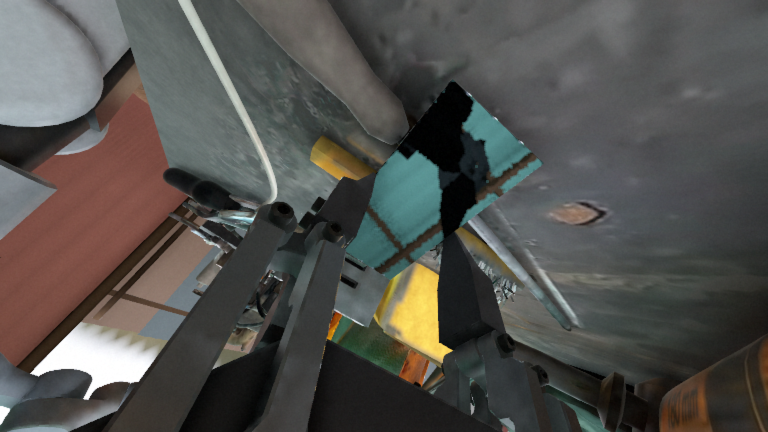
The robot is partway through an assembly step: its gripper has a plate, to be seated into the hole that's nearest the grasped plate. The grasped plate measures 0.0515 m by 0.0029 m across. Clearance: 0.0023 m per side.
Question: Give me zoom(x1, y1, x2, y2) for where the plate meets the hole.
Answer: zoom(260, 62, 630, 432)
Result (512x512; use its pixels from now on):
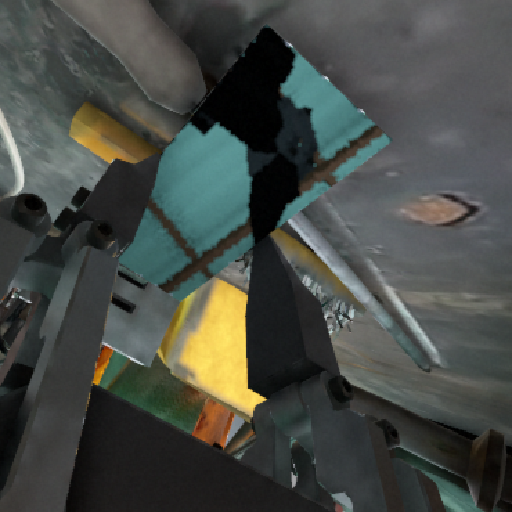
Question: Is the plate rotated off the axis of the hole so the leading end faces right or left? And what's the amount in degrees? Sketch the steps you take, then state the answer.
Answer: Leading end at (137, 271)
50 mm back along its center line: (204, 207)
If it were straight, that would be at (171, 248)
The difference has a component of 40.0 px right
At about 2.6 px/mm, that's 40.0 / 2.6 = 15.4 mm
Its rear end leans asin(15.4 / 50) = 18° that way, so its leading end points left
=> 18° left
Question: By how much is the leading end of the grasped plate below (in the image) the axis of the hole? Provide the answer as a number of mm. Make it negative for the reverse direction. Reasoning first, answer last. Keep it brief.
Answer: Leading end at (137, 271), hole at (102, 291)
Gap along the axis ≈ 109.8 mm
Pushed straight in, it lands at (104, 294)
Its miss has a component of 3.2 px toward the bottom of the picture
Scale that way ≈ 1.36 px/mm
Offset = 3.2 / 1.36 = 2.4 mm
=> 2.4
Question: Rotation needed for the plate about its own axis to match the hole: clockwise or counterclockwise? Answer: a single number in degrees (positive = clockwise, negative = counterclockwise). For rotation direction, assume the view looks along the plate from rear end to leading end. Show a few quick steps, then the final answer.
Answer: Across its leading end, its midline runs from (91, 242) to (180, 299)
Matched to the hole, that would run from (91, 241) to (180, 300)
So it's rolled about 1° counterclockwise
=> 1
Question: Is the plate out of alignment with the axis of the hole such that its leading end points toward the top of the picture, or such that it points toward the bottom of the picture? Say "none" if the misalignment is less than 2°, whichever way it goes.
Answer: down
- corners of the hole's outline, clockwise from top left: (72, 268), (136, 305), (131, 314), (66, 277)
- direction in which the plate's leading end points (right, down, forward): [-0.57, 0.59, 0.57]
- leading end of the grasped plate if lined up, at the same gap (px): (134, 266)
